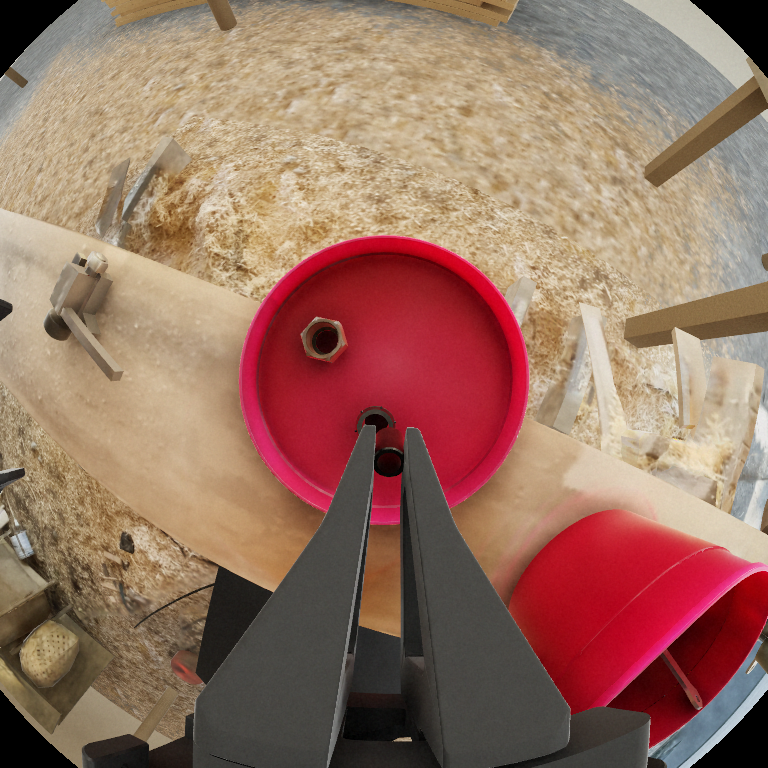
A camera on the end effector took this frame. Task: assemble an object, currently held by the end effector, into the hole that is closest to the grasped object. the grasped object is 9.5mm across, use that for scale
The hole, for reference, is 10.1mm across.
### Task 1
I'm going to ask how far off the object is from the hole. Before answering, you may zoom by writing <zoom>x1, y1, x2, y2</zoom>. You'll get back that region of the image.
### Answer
<zoom>340, 390, 440, 490</zoom>
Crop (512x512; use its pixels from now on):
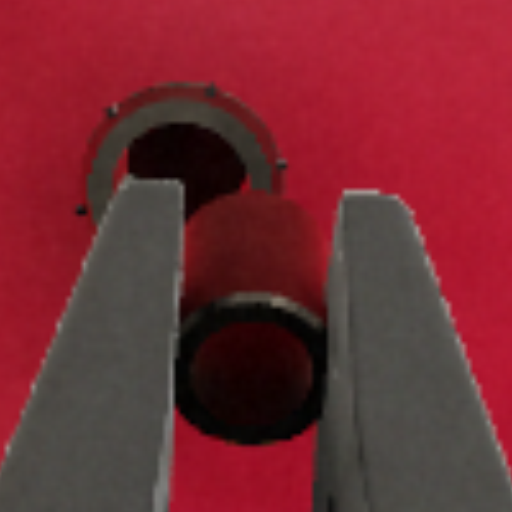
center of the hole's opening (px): [180, 191]
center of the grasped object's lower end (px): [252, 259]
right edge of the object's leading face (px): [329, 259]
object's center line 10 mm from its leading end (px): [252, 333]
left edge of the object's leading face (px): [174, 259]
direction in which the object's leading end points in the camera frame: [0.01, -0.26, 0.97]
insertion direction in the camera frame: [0.01, -0.01, 1.00]
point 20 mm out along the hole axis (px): [169, 233]

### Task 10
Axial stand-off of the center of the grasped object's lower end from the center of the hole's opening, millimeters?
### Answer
Unclear from nearly end-on: probably 19 to 33 mm. A look from the side would help.
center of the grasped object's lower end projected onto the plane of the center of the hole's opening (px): [249, 210]

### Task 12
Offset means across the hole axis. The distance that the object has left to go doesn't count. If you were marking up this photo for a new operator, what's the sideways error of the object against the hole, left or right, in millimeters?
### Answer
Right, 5.1 mm

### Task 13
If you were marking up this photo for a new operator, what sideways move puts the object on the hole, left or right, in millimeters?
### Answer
Left, 5.1 mm

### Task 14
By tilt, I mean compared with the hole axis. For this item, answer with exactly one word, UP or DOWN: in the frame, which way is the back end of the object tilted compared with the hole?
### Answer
DOWN

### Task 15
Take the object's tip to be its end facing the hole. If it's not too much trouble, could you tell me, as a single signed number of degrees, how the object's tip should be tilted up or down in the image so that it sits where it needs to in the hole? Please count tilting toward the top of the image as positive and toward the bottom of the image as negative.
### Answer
-15°

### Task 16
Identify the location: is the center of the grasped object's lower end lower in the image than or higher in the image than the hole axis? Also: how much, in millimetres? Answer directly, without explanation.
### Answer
1.5 mm lower

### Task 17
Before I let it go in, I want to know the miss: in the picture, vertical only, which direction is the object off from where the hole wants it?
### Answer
Down

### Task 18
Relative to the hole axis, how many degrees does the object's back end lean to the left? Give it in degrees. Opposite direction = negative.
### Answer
0

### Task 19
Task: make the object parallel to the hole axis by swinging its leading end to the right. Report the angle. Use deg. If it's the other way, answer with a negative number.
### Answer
0
